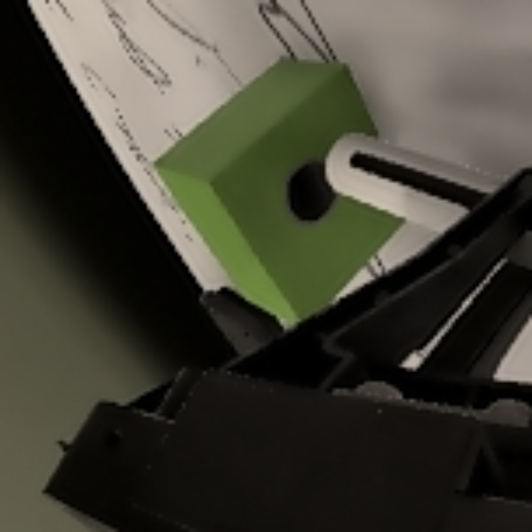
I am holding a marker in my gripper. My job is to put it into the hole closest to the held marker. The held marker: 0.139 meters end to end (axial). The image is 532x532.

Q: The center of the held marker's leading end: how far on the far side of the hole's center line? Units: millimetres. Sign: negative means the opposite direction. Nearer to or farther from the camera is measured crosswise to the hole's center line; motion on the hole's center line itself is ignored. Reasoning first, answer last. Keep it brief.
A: Leading end at (347, 162), hole at (311, 191)
Gap along the axis ≈ 11.5 mm
Pushed straight in, it lands at (320, 156)
Its miss has a component of 0.1 px farther from the camera
Scale that way ≈ 2.67 px/mm
Offset = 0.1 / 2.67 = 0.0 mm
Answer: 0.0

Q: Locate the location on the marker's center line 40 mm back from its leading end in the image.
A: (457, 201)

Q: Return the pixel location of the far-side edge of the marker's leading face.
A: (368, 168)

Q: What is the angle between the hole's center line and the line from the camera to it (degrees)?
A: 40°

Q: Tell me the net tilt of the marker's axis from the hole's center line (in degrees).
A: 5°
